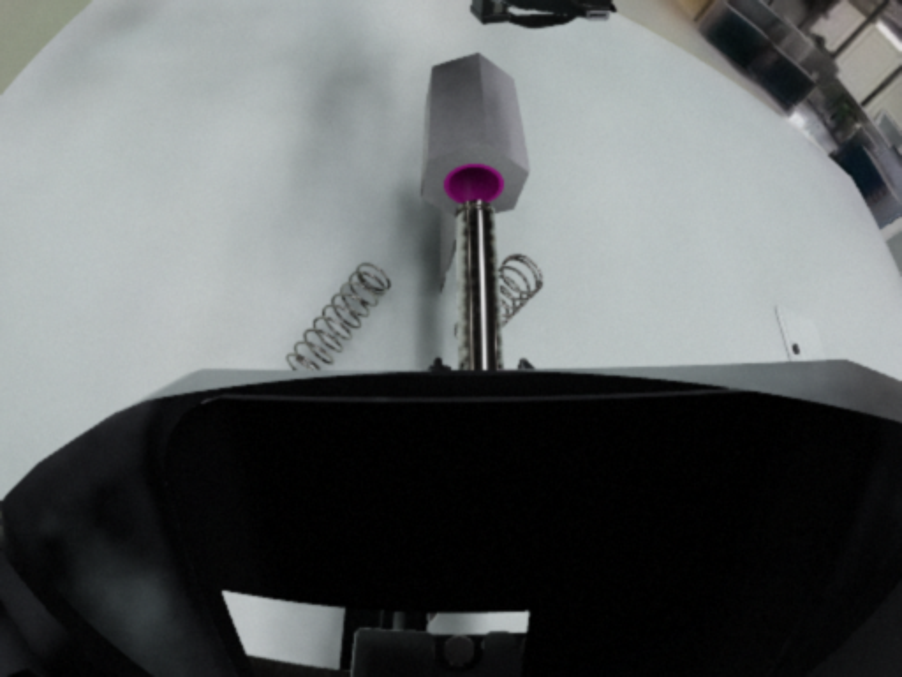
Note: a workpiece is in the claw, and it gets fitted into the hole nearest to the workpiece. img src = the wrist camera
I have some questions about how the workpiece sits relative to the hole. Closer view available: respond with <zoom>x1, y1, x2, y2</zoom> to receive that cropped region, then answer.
<zoom>380, 110, 590, 320</zoom>
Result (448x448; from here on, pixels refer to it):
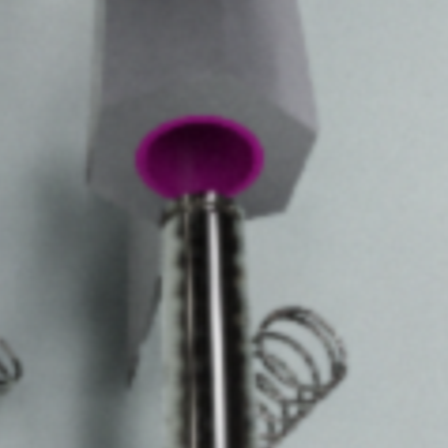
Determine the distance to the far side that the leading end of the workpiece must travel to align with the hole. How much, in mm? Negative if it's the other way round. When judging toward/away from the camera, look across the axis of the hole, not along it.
-3.8
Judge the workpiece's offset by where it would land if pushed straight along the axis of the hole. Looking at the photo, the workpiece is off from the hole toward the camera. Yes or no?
No
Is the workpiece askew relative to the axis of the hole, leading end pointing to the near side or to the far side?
Near side
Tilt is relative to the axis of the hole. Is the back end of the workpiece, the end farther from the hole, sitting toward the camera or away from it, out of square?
Away from it
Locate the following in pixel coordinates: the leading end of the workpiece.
(201, 213)
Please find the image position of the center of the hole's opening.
(199, 161)
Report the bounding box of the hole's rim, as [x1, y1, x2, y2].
[144, 122, 254, 197]
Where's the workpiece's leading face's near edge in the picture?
(200, 188)
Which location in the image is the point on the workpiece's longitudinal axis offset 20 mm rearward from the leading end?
(206, 331)
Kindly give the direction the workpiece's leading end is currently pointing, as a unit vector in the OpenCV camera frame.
[-0.01, -0.93, 0.36]
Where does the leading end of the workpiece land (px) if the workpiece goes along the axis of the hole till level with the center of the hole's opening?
(200, 178)
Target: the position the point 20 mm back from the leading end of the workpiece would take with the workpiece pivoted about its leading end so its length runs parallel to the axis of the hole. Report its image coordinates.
(206, 325)
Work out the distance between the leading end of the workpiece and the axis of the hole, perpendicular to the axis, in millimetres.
3.8 mm
